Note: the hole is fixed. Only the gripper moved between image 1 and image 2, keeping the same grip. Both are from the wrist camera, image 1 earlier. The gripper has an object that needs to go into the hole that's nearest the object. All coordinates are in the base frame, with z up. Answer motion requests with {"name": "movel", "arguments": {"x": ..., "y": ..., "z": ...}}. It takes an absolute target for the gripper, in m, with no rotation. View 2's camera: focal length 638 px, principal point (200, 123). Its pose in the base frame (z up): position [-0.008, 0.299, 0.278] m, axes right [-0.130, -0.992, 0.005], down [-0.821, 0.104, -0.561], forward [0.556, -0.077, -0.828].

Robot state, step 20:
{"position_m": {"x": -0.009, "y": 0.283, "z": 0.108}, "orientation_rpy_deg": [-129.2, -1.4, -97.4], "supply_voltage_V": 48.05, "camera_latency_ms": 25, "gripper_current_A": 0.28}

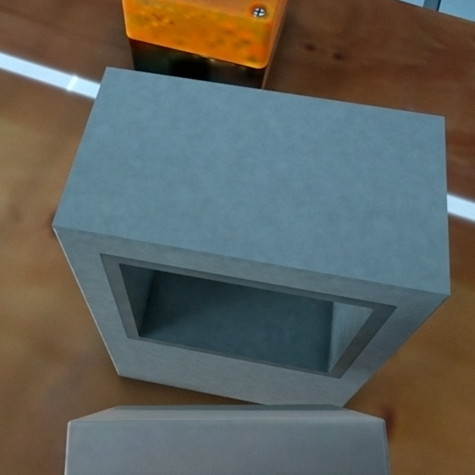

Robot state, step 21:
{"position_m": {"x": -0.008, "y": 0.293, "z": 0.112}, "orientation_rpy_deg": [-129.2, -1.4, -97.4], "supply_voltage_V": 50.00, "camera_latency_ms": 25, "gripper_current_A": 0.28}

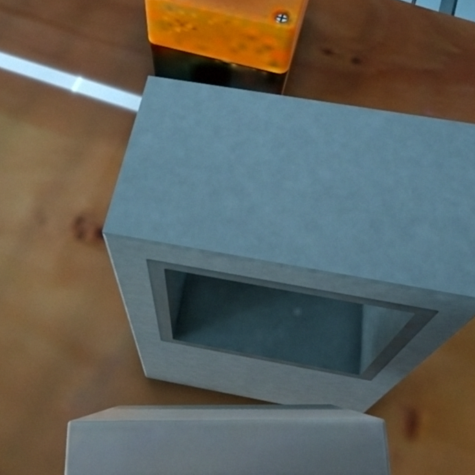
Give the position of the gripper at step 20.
{"x": -0.009, "y": 0.283, "z": 0.108}
